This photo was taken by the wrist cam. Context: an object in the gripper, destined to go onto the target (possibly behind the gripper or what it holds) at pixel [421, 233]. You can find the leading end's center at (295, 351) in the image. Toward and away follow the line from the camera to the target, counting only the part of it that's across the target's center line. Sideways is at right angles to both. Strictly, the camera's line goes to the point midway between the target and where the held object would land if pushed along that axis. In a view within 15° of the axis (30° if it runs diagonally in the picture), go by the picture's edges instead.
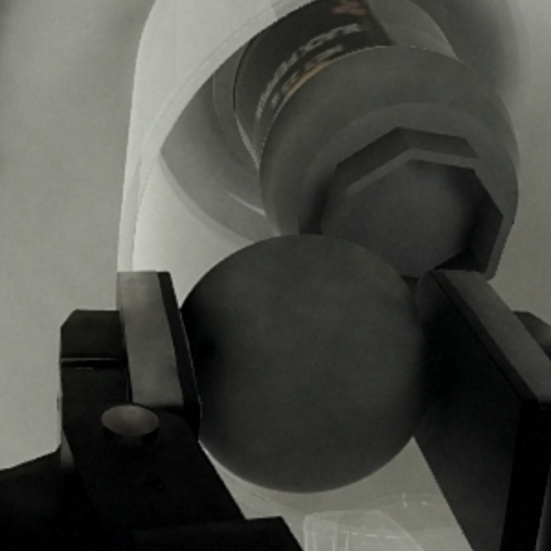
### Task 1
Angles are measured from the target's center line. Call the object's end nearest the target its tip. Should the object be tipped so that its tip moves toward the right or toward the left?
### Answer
Its tip should move toward the right.

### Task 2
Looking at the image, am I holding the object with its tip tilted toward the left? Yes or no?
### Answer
Yes

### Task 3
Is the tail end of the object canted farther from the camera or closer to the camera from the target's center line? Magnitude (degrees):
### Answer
Closer, 1°

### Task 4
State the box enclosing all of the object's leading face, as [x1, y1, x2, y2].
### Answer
[169, 235, 422, 459]

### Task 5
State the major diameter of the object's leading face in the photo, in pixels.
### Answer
256 px

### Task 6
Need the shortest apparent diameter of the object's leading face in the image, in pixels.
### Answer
221 px

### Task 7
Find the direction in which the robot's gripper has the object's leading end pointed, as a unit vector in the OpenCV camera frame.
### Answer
[-0.03, -0.39, 0.92]

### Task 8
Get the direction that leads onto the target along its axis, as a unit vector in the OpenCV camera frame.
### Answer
[0.00, -0.42, 0.91]

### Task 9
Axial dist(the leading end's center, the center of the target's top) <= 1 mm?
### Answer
No

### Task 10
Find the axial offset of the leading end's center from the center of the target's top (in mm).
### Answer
22 mm

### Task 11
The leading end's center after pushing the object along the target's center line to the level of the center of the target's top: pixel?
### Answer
(271, 270)

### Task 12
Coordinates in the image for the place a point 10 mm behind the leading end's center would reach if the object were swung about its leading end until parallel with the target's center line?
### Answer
(307, 393)

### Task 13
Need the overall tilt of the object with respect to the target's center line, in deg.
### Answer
2°
